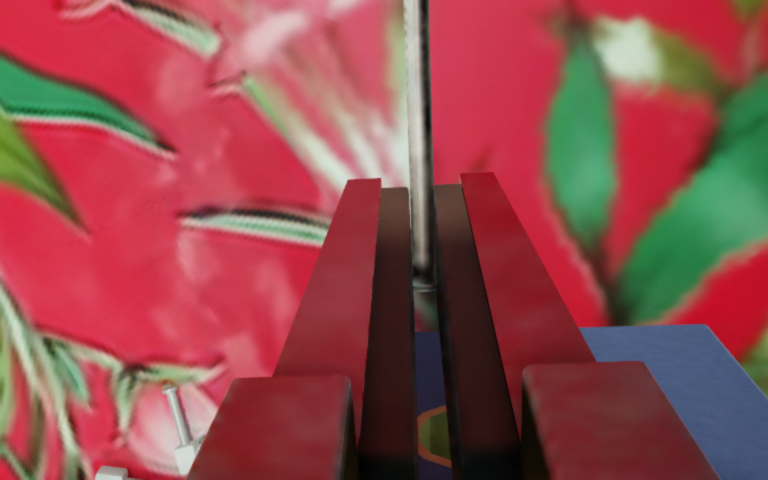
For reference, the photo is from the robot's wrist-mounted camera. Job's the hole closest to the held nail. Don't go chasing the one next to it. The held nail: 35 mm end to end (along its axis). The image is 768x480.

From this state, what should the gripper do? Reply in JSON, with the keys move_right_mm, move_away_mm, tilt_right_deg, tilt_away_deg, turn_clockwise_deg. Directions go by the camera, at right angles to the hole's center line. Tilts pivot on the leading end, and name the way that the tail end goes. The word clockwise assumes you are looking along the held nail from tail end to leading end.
{"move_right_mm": 3.9, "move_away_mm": -1.4, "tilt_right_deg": 0, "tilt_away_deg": -7, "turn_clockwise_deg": 0}
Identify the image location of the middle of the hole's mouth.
(461, 433)
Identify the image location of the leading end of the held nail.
(424, 286)
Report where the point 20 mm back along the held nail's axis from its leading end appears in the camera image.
(419, 106)
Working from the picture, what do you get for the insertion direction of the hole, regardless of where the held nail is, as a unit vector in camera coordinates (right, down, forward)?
[0.04, 0.94, 0.35]
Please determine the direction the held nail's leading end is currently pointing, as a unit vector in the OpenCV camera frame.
[0.04, 0.97, 0.24]
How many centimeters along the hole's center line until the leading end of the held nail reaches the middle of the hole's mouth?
1.86 cm
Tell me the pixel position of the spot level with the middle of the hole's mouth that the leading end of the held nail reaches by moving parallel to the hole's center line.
(428, 426)
